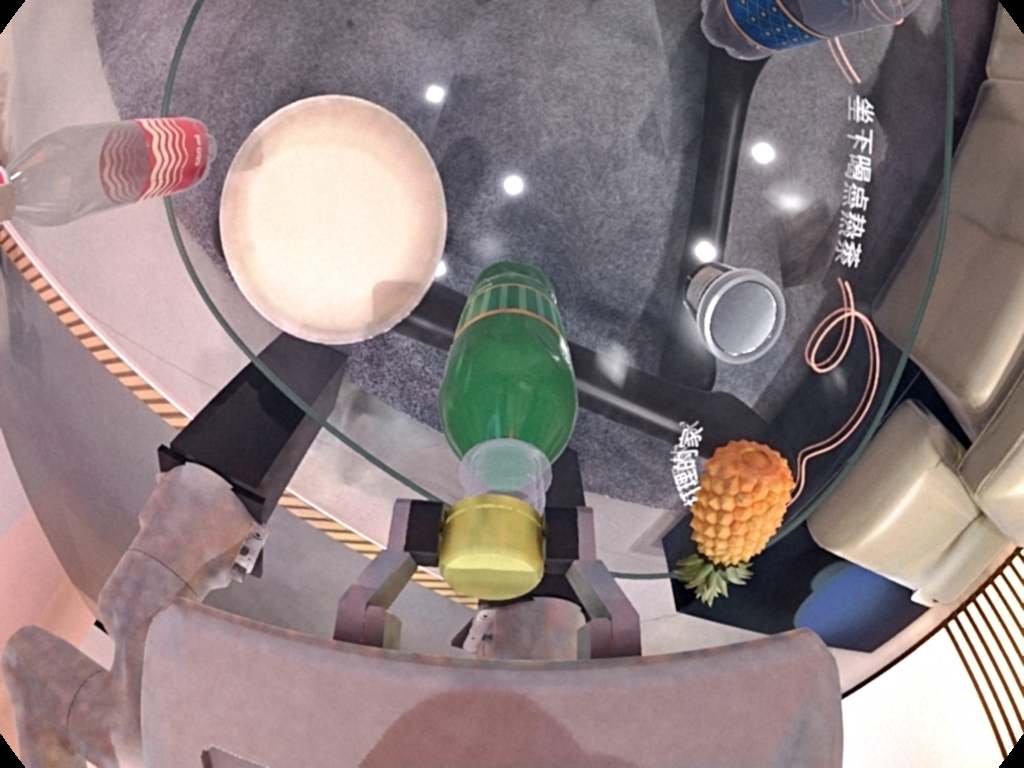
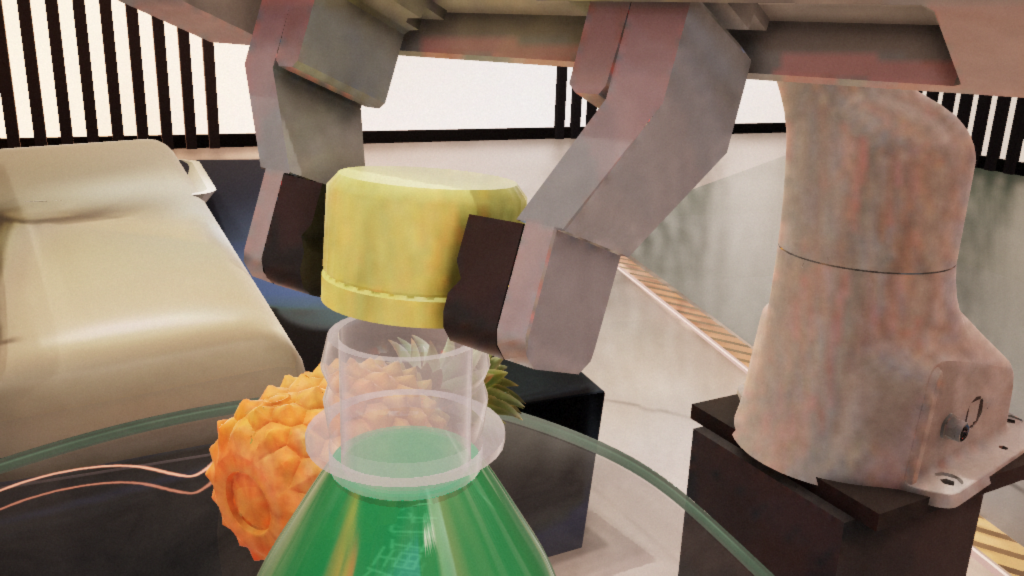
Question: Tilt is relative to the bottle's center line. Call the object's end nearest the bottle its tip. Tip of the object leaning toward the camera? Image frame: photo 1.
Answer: Yes

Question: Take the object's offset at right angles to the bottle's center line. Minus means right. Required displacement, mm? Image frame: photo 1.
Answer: -3.1 mm

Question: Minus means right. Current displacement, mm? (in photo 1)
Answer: 3.1 mm

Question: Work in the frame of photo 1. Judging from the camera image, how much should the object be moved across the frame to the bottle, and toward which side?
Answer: 3.1 mm toward the right
